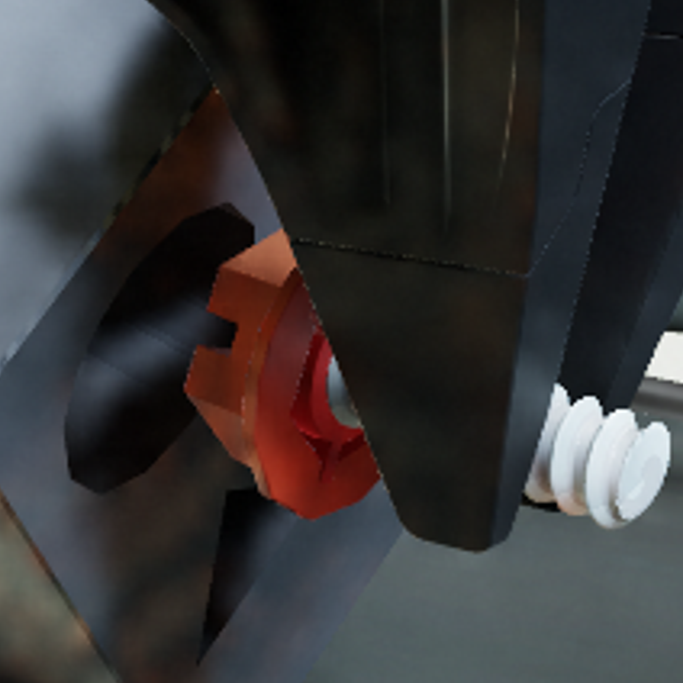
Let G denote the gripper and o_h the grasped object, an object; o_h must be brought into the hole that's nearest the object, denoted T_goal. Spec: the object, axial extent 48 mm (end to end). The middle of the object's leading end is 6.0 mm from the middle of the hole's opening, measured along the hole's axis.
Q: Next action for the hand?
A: Swing the object's rear end 6° toward the bottom of the picture and 13° further from the camera, pivoting on its leading end. Move the object 7 mm toward the bottom of the picture and 8 mm nearer to the camera. Then slide it straight in.
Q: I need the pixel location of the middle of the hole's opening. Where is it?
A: (164,349)
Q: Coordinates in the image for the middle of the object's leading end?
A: (264,335)
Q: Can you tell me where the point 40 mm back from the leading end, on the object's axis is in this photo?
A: (571,451)
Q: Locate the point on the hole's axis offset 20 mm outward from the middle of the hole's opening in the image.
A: (317,434)
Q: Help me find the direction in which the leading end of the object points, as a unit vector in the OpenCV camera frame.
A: [-0.75, -0.24, 0.62]
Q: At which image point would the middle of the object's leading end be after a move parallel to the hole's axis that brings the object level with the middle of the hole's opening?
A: (219,311)
